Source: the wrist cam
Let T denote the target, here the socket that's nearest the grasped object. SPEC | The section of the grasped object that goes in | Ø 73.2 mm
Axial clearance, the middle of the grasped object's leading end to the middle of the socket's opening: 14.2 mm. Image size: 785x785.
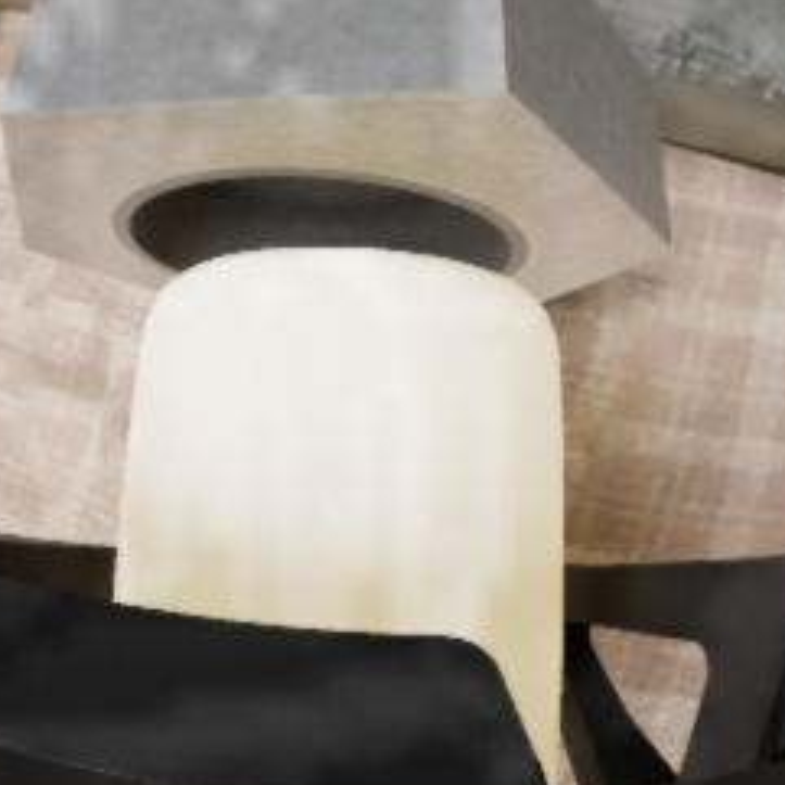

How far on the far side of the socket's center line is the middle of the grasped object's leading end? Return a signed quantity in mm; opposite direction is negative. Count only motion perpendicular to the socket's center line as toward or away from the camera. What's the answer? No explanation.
-15.7
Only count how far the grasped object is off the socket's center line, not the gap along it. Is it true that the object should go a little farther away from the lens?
Yes
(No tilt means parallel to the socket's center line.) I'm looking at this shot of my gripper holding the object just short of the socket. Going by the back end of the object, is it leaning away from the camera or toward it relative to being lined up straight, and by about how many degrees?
Toward the camera, 2°
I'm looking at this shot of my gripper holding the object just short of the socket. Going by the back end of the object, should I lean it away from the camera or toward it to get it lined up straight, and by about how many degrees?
Away from the camera, 2°
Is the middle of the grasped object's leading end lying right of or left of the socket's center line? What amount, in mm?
right, 7.0 mm
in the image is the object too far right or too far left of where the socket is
too far right
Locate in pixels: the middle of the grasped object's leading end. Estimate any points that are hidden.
x=352, y=305
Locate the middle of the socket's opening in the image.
x=319, y=254
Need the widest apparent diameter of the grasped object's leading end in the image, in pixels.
363 px
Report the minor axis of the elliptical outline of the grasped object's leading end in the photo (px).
104 px
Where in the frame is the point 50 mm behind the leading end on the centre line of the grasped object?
x=339, y=586
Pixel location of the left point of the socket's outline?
x=133, y=240
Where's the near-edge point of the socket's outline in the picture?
x=318, y=177
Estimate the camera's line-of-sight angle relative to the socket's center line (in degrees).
72°
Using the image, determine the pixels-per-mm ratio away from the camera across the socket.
1.5
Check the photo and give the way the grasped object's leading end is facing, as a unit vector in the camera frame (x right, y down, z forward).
[0.04, -0.91, 0.41]
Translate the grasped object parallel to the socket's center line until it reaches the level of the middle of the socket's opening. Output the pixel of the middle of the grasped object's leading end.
x=356, y=231
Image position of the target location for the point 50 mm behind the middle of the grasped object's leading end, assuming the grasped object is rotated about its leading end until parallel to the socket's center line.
x=336, y=585
